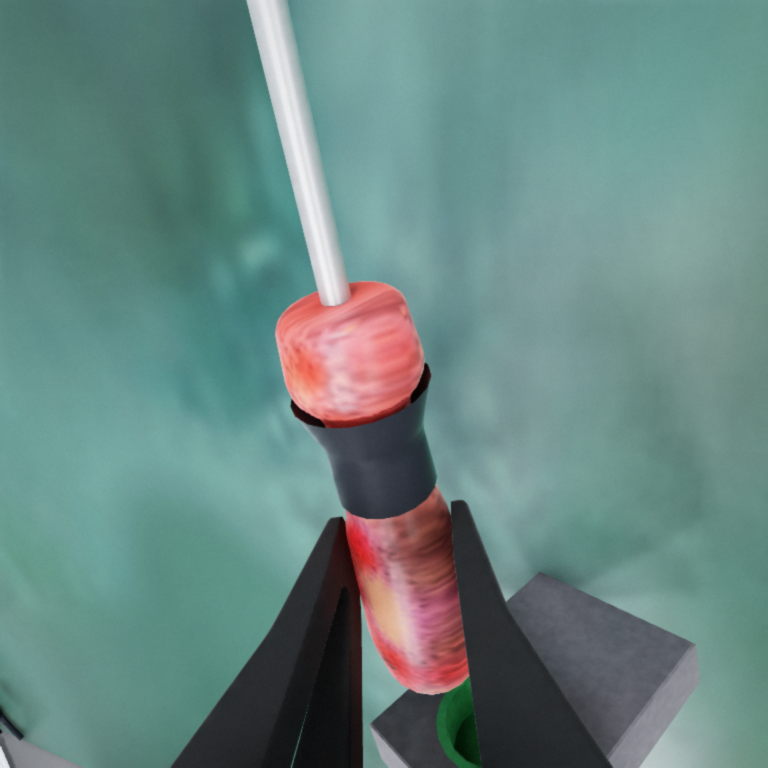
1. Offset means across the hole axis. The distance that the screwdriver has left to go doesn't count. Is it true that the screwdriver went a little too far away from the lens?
No

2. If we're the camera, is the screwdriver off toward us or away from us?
toward us

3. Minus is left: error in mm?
-12 mm

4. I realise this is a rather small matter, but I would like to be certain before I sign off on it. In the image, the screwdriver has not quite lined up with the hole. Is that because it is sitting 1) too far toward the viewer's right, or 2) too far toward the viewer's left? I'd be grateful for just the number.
2

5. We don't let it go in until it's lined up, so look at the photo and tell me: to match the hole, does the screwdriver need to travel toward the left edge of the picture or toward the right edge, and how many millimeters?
Toward the right edge, 12 mm

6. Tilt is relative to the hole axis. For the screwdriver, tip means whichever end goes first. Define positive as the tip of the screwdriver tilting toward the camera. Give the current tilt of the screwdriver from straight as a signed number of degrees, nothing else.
-12

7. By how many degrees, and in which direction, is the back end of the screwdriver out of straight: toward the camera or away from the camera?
12°, toward the camera
